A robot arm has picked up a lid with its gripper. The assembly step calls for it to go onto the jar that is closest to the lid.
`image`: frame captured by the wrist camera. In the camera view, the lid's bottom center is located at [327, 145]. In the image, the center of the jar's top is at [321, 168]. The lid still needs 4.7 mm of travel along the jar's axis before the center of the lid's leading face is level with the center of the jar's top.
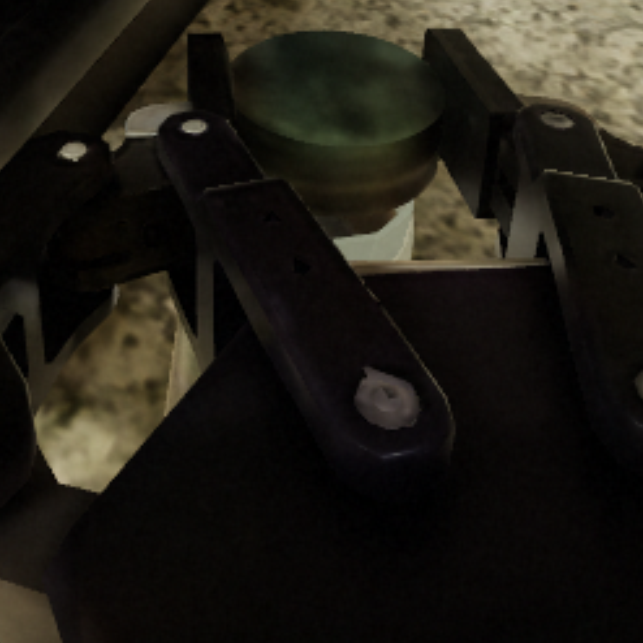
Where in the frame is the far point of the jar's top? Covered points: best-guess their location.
[333, 109]
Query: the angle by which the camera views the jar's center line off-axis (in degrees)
46°
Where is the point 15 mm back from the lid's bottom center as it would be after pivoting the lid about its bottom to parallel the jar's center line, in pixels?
[338, 89]
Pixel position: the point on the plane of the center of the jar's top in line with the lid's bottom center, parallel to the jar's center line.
[324, 161]
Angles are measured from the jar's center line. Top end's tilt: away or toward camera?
away
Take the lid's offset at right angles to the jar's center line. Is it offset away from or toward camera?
Away
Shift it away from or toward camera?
Toward
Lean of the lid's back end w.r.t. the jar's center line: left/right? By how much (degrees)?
Left, 6°
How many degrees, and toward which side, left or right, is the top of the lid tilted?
6 degrees, left
